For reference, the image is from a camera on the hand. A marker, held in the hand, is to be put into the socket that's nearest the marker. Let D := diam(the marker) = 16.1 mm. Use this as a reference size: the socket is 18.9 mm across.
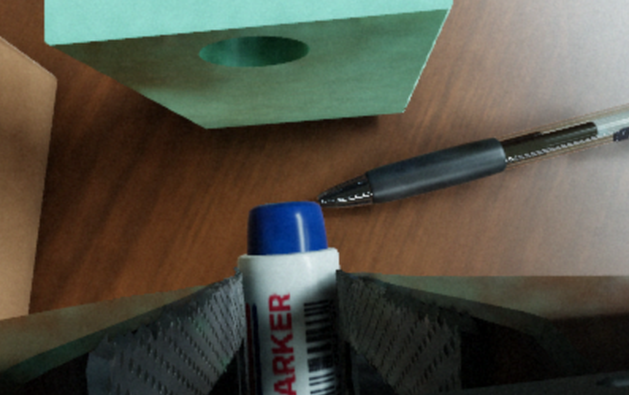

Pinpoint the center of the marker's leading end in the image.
(284, 202)

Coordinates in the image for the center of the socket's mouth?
(255, 52)

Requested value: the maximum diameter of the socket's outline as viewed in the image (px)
111 px

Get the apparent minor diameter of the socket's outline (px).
30 px

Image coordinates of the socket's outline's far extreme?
(256, 66)

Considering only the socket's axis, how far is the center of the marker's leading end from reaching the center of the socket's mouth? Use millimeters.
25.8 mm

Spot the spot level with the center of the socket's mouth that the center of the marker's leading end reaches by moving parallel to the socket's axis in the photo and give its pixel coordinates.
(274, 48)

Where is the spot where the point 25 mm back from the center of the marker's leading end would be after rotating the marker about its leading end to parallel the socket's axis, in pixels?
(294, 364)

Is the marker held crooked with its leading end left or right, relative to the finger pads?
left

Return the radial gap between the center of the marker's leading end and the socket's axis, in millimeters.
3.9 mm
